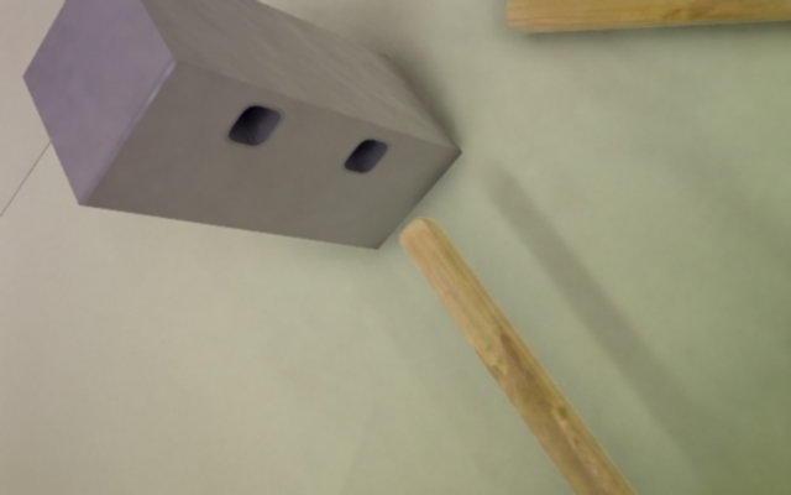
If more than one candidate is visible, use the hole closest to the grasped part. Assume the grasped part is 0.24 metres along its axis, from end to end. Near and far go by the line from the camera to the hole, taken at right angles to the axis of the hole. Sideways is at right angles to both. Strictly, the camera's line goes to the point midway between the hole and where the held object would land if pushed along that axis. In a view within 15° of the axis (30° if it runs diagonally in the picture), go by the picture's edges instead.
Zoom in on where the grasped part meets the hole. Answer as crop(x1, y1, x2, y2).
crop(220, 30, 540, 350)
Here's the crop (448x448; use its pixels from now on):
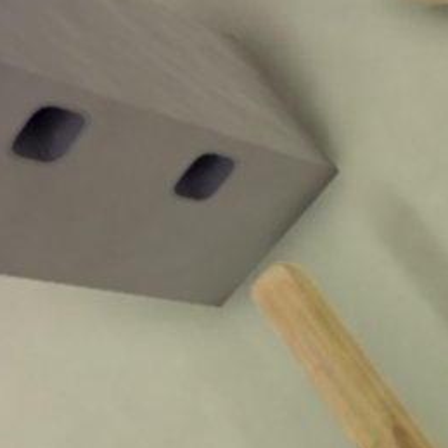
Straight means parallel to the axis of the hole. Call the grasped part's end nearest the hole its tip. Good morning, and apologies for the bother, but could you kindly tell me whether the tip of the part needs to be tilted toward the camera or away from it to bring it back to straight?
Away
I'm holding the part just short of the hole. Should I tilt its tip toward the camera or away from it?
Away from the camera.
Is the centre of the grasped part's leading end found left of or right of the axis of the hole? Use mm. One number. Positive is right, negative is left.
-0.1
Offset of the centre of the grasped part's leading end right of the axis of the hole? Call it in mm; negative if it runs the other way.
-0.1
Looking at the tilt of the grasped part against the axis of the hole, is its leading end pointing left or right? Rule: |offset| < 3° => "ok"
ok
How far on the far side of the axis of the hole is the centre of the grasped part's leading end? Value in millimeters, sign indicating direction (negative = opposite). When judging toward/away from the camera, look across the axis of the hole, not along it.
-8.0
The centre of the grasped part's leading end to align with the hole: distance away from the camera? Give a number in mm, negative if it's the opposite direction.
+8.0
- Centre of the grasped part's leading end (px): (271, 275)
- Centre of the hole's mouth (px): (204, 177)
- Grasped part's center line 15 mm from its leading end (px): (328, 354)
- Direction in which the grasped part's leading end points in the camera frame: [-0.51, -0.73, 0.45]
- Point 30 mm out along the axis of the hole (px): (300, 314)
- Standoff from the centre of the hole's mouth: 26.3 mm
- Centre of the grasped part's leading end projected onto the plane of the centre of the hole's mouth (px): (186, 152)
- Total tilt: 3°
